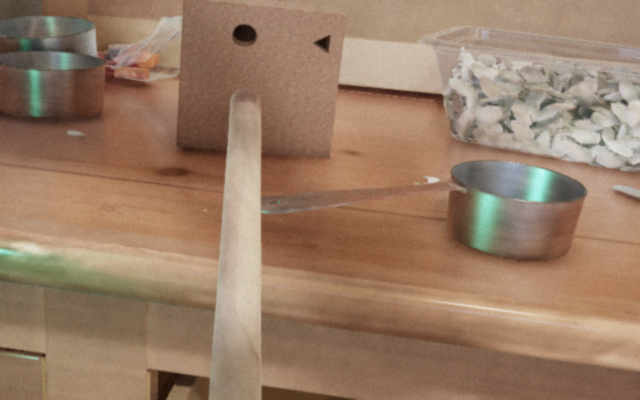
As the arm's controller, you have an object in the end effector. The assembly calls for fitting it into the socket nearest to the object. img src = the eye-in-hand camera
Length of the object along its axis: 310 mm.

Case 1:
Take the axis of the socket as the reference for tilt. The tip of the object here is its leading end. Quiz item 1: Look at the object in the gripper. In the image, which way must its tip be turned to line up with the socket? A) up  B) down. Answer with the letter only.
B

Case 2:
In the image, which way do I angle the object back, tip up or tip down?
Tip down

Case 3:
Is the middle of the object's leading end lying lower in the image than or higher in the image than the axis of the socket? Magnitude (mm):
lower, 4.6 mm

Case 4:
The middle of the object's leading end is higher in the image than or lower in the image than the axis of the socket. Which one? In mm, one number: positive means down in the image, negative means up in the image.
+4.6

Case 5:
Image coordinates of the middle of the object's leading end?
[245, 98]

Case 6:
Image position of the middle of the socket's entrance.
[244, 36]

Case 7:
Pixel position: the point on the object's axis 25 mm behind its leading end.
[244, 131]

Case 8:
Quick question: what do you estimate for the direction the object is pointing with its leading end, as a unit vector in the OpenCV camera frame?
[-0.06, -0.59, 0.81]

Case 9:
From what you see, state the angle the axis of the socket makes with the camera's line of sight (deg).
7°

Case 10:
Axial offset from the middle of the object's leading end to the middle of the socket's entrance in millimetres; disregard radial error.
Hard to tell when looking along the axis: about 129 to 175 mm. A side view would settle it.

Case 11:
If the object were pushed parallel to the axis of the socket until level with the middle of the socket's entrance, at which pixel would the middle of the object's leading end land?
[249, 44]

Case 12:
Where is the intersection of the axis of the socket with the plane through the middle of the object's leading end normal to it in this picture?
[237, 86]
